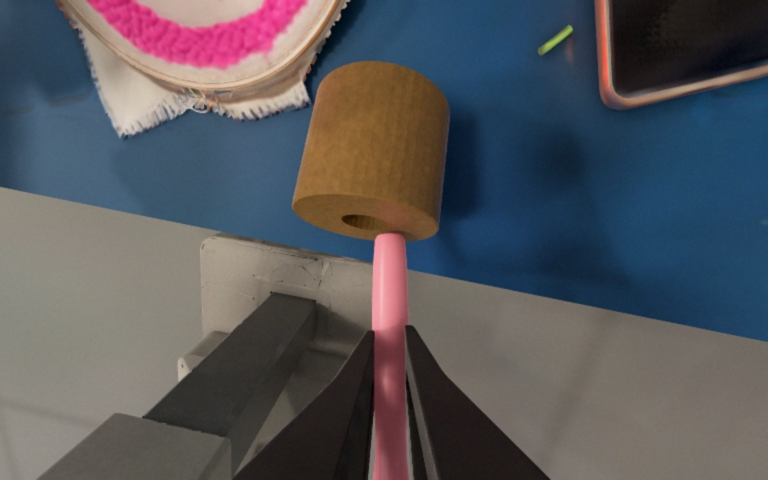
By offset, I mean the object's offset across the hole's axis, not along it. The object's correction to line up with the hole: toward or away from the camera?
Toward
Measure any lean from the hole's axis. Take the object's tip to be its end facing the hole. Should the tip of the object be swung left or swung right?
It should be swung right.
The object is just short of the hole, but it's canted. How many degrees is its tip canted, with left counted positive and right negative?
+8.0°
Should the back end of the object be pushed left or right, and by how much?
Left, 8.0°
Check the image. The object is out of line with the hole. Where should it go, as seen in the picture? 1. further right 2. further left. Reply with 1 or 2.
2
